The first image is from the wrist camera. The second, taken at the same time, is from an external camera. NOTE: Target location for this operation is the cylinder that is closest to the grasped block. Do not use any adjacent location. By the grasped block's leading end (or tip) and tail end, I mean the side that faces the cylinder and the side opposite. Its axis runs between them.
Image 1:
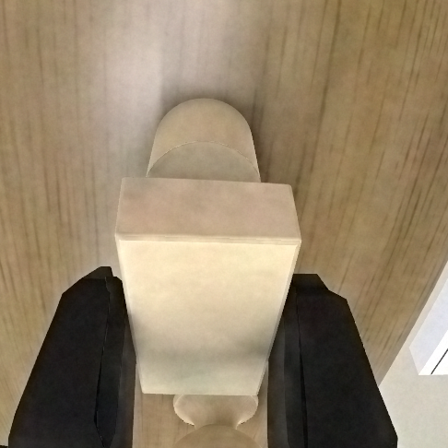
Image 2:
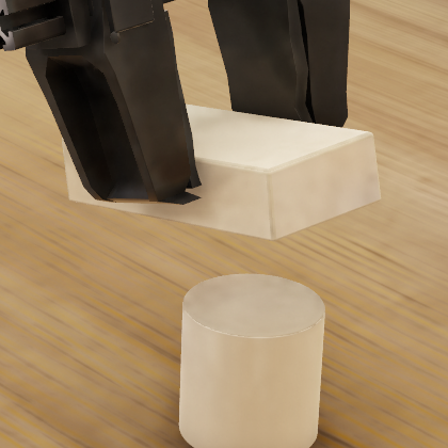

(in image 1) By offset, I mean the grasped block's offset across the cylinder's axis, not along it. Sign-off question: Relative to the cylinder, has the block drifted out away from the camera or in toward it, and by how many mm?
Out away from the camera, 10 mm
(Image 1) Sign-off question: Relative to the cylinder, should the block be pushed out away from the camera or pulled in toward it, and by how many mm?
In toward the camera, 10 mm
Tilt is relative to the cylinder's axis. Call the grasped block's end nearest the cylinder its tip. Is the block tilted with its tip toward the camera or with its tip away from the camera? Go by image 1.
It's tilted 10° with its tip toward the camera.
